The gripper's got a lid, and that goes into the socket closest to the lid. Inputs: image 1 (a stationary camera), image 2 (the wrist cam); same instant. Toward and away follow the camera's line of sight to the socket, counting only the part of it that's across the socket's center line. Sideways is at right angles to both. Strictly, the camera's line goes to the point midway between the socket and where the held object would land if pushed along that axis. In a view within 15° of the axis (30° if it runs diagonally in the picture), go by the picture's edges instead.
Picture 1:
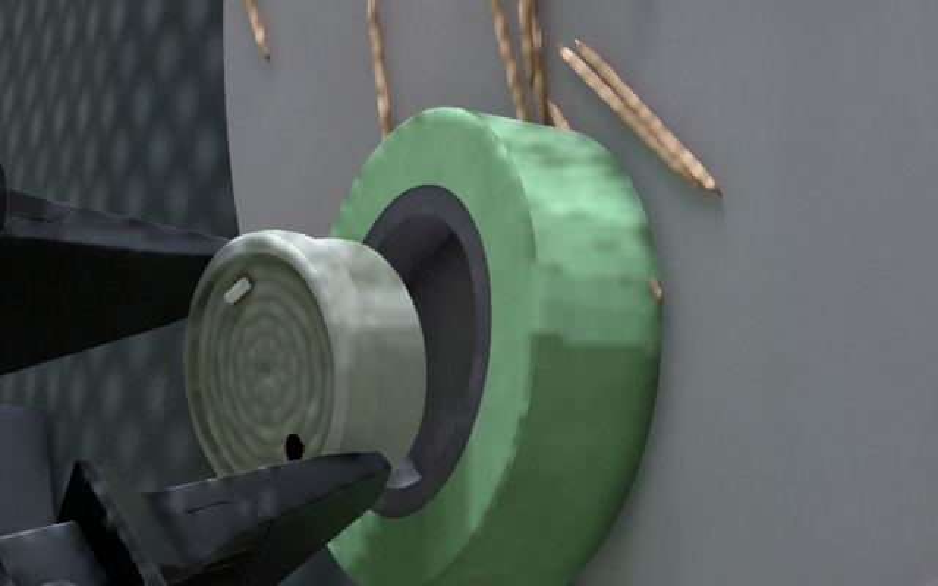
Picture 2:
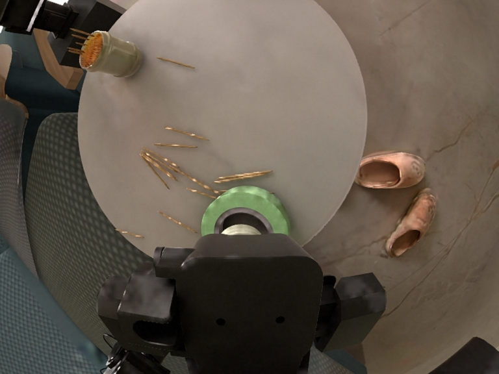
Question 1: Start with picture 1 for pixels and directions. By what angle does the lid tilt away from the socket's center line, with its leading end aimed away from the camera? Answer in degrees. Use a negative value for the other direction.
12
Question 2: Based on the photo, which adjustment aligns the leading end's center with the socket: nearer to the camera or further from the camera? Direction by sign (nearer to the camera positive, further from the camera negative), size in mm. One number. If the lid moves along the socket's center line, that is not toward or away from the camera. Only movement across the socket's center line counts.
3.4
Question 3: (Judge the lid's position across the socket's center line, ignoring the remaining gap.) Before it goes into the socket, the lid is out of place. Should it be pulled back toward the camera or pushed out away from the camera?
Pulled back
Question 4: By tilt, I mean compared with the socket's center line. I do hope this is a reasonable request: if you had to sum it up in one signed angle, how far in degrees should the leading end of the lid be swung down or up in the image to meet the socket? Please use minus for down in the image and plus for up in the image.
-10°
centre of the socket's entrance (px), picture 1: (405, 350)
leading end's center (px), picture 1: (346, 364)
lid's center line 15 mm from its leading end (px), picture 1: (281, 370)
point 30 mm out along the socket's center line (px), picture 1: (259, 330)
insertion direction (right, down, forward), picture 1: [0.86, 0.13, 0.49]
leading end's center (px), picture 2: (240, 245)
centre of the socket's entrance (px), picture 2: (243, 236)
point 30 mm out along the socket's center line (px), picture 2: (235, 251)
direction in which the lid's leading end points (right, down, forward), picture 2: [-0.06, -0.25, 0.97]
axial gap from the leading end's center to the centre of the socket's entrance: 10.2 mm
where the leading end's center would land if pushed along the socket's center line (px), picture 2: (243, 241)
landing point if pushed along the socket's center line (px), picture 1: (394, 370)
